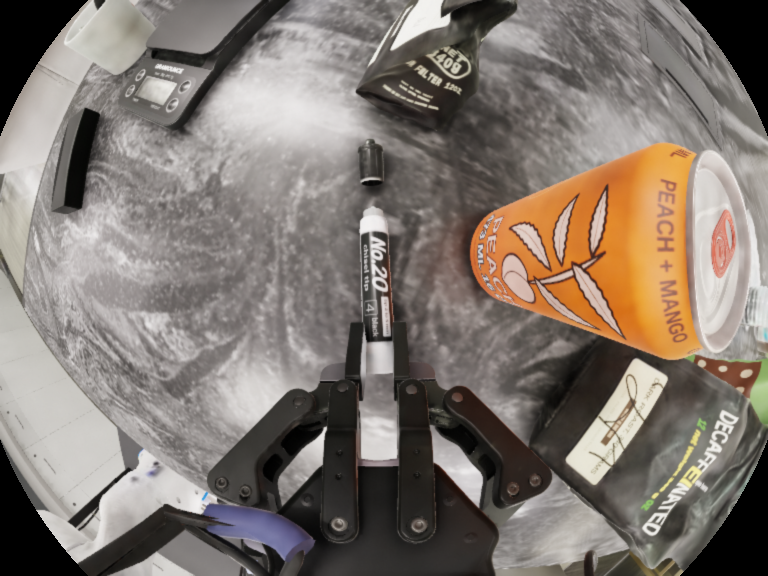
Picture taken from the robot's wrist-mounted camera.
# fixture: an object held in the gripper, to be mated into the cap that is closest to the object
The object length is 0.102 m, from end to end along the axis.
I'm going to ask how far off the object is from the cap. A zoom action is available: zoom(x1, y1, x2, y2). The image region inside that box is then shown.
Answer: zoom(320, 160, 430, 270)
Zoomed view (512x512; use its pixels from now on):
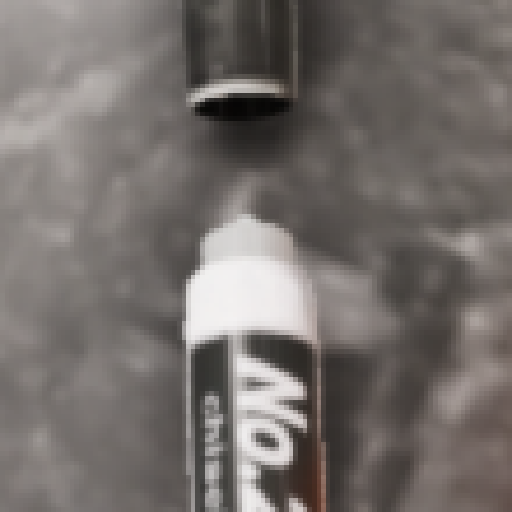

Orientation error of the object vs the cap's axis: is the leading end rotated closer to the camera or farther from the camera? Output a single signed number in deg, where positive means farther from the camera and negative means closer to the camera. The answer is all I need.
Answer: +17

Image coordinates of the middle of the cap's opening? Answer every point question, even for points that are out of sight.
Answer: (242, 107)

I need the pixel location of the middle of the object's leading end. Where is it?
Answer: (246, 216)

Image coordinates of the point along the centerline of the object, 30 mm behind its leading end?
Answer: (254, 419)

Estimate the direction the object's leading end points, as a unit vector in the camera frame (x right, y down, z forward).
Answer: [-0.05, -0.98, 0.21]

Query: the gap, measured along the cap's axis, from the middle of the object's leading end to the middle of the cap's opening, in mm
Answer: 15.9 mm

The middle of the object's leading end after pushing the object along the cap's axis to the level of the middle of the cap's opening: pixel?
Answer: (241, 107)

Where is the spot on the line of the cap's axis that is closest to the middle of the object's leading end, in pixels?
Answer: (248, 216)
